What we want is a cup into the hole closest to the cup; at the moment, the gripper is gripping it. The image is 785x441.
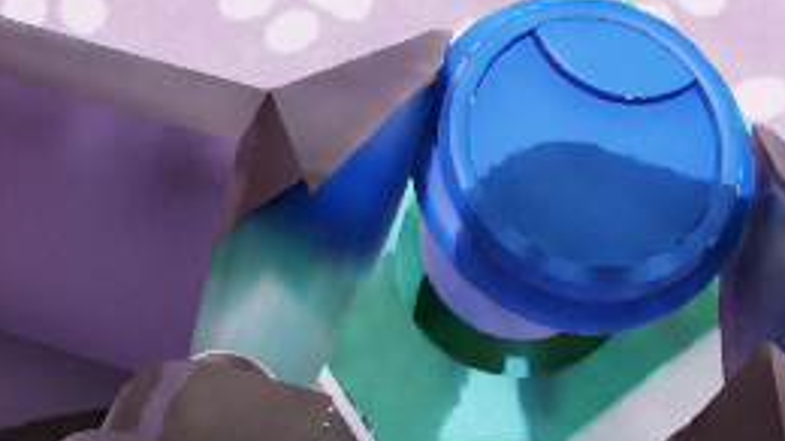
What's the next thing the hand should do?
Swing the cup's rear end 12 deg to the left and 9 deg away from the viewer, pivoting on its bottom. Then guide it straight in.
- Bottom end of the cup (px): (515, 240)
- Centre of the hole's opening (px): (517, 253)
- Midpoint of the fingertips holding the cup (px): (584, 114)
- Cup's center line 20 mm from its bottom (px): (547, 200)
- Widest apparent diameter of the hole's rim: 244 px
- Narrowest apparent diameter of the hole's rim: 231 px
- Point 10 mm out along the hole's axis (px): (515, 224)
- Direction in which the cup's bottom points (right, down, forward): [-0.15, 0.44, 0.88]
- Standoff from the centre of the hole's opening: 4.6 mm
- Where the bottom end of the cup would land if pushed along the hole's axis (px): (516, 253)
